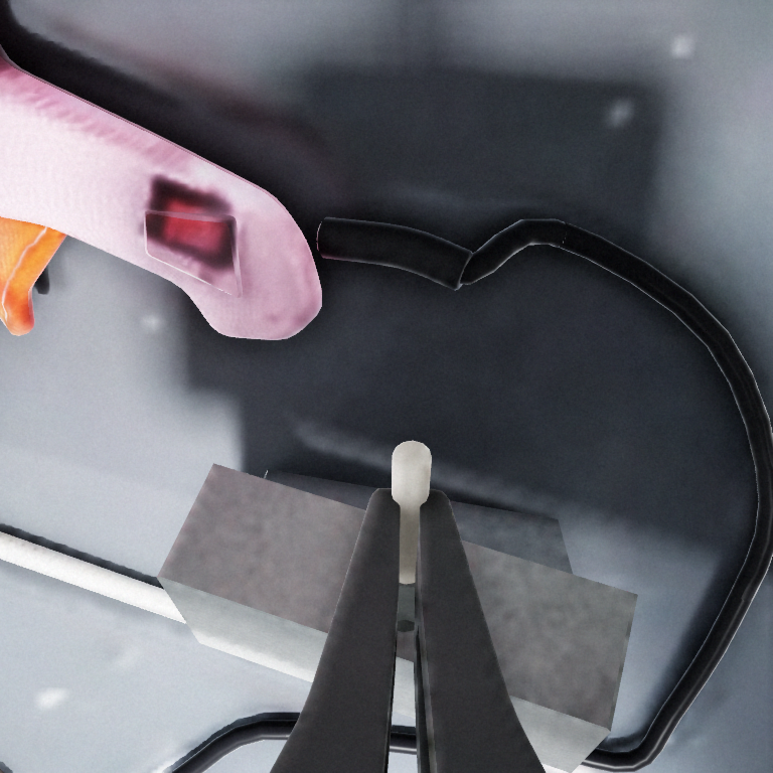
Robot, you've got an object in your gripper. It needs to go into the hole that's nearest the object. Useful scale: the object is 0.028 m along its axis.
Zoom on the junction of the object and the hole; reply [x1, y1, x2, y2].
[330, 450, 600, 720]
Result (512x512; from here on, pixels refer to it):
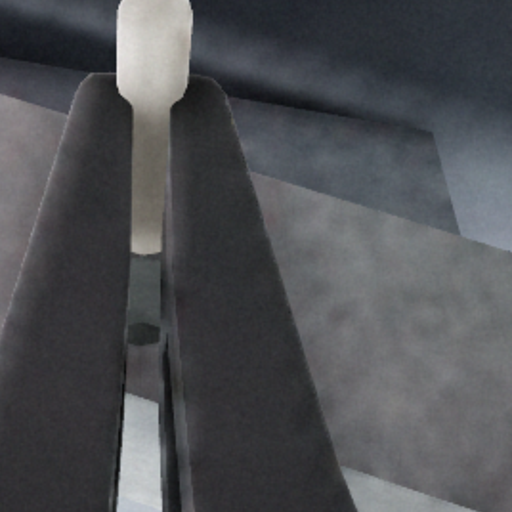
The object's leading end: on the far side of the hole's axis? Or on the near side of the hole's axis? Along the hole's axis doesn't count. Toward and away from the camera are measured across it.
Far side
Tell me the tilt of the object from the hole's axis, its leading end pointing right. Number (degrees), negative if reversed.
-1.0
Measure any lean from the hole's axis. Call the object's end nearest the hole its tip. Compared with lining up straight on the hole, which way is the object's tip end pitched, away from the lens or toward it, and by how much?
Toward the lens, 7.7°
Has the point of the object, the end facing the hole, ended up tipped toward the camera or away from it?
Toward the camera
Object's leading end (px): (144, 229)
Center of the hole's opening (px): (141, 300)
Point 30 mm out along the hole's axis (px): (142, 148)
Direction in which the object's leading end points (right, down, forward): [-0.01, 0.64, 0.77]
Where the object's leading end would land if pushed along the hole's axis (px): (144, 281)
